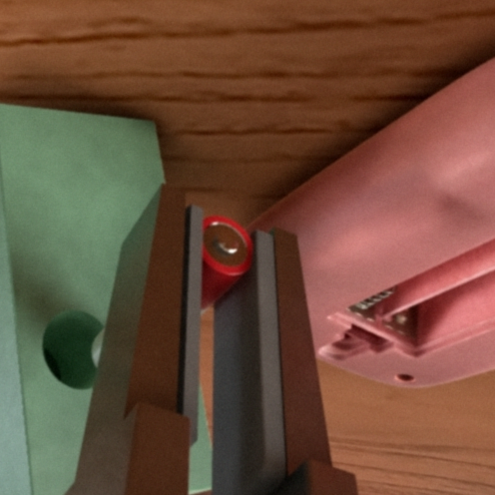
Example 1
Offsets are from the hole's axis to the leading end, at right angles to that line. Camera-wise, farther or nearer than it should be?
Farther
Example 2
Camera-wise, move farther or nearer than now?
Nearer
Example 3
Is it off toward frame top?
No
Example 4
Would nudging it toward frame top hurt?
No
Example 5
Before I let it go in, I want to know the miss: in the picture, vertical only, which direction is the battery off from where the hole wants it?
Down
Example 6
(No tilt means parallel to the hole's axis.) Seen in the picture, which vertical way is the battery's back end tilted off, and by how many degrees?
Up, 10°
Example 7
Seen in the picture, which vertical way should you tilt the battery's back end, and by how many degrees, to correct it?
Down, 10°
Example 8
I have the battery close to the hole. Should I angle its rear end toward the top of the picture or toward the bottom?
Bottom
